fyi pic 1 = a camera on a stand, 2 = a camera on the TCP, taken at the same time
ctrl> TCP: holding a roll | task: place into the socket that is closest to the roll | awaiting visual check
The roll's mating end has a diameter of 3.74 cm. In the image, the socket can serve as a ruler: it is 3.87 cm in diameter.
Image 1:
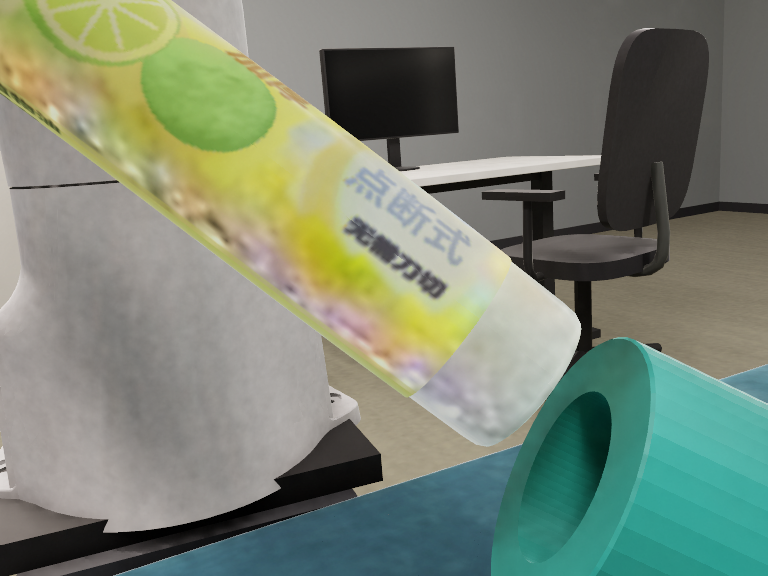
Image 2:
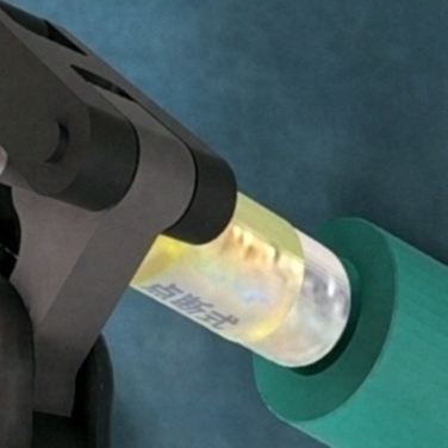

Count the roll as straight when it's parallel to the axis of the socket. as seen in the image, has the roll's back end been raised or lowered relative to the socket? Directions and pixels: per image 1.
it's been raised.
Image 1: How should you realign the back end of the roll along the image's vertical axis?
Tilt it down
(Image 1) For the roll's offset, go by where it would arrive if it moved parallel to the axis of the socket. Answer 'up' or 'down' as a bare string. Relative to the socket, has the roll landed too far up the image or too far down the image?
up
